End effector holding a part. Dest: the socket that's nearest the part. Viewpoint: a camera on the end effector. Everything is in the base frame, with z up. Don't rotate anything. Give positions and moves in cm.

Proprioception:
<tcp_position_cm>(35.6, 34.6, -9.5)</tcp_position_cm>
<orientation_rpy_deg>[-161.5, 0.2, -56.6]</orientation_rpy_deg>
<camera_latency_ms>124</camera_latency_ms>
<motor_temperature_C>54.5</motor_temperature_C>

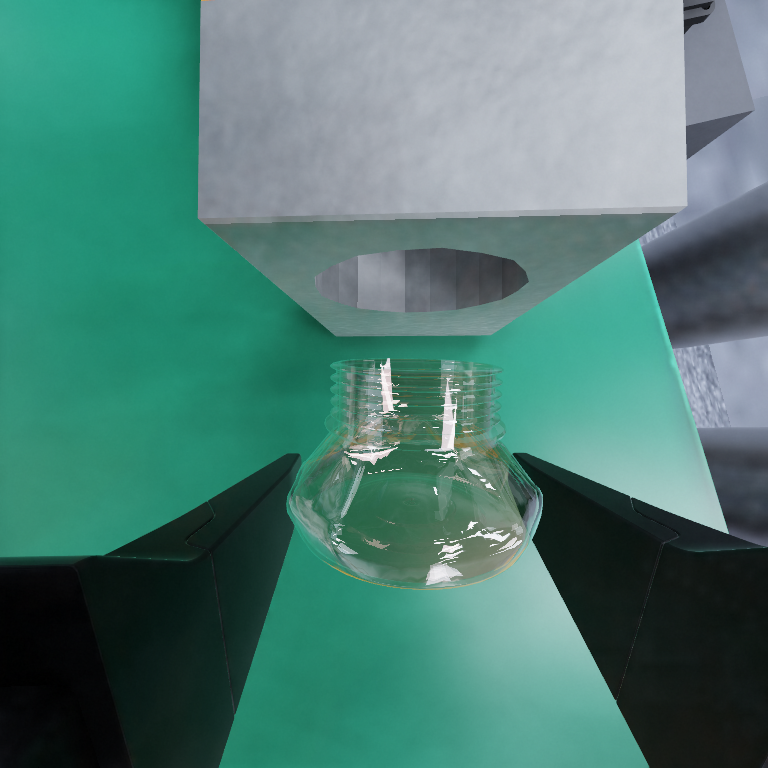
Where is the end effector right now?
(35.6, 34.6, -9.5)
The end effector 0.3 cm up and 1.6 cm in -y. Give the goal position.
(35.6, 33.0, -9.2)
